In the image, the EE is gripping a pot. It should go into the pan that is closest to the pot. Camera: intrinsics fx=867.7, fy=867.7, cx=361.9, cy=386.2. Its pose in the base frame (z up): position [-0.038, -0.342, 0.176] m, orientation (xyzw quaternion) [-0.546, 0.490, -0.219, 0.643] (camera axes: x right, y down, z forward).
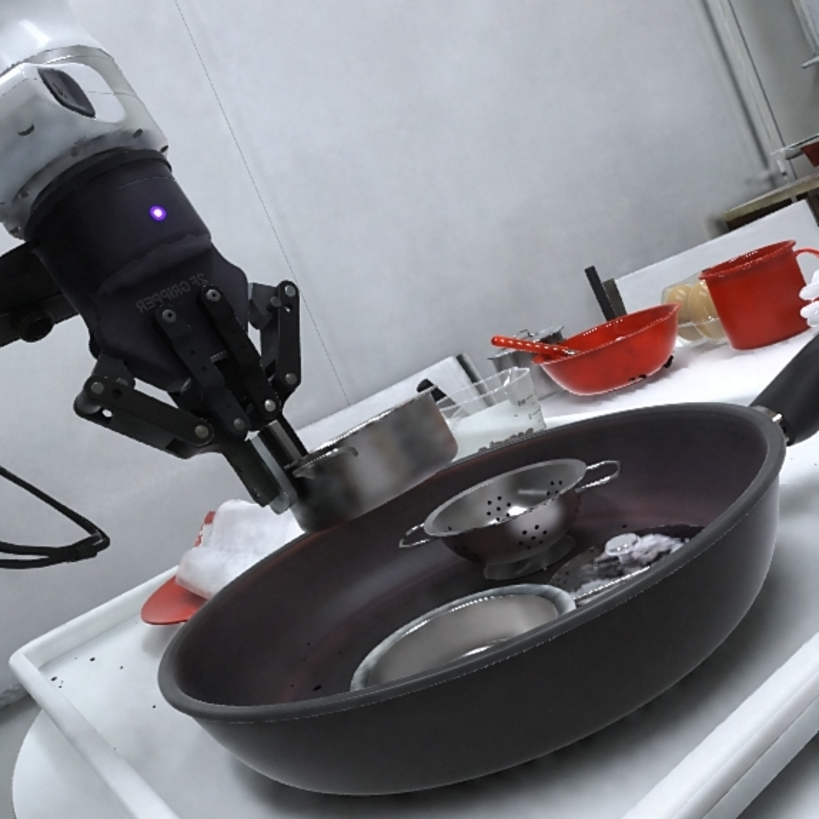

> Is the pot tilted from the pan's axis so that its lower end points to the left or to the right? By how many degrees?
Right, 5 degrees
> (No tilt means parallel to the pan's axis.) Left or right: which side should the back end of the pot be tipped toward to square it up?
Right
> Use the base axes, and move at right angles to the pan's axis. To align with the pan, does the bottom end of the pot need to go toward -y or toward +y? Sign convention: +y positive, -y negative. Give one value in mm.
-28
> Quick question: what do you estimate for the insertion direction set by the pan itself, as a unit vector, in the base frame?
[0.00, 0.00, -1.00]
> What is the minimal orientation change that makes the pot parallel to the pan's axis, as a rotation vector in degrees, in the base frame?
[7, -3, 0]
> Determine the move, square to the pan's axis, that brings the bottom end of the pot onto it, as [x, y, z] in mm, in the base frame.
[1.2, -28.2, 0.0]
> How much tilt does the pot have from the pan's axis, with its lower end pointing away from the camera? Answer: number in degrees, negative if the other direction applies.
-6
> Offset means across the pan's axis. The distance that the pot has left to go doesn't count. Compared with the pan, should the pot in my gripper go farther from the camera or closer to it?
It should go closer to the camera.
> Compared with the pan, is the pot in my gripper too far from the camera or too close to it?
It's too far from the camera.
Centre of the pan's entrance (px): [452, 527]
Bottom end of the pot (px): [383, 494]
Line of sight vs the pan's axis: 75 degrees
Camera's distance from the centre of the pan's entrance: 43.7 cm
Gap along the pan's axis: 26 mm
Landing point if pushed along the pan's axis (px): [403, 541]
